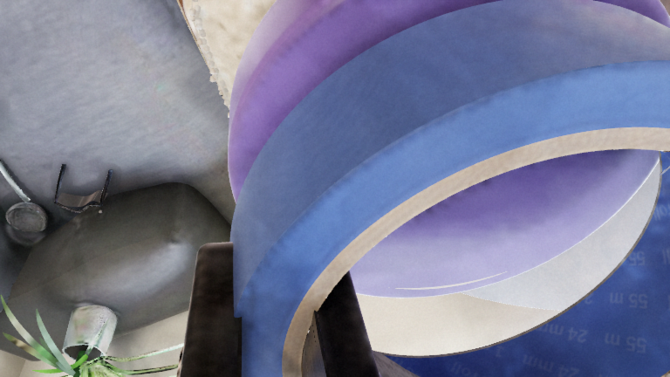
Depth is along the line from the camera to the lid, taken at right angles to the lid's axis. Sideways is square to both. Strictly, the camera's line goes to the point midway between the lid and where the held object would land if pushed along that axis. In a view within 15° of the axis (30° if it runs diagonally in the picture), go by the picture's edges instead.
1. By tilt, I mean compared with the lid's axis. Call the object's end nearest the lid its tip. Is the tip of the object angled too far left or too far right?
Too far left

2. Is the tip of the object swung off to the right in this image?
No.

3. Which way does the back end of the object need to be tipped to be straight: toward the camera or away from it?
The back end needs to be tipped away from the camera.

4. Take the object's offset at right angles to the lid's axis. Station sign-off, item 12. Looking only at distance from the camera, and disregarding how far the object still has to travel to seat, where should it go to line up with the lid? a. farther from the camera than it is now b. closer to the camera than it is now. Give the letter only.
b
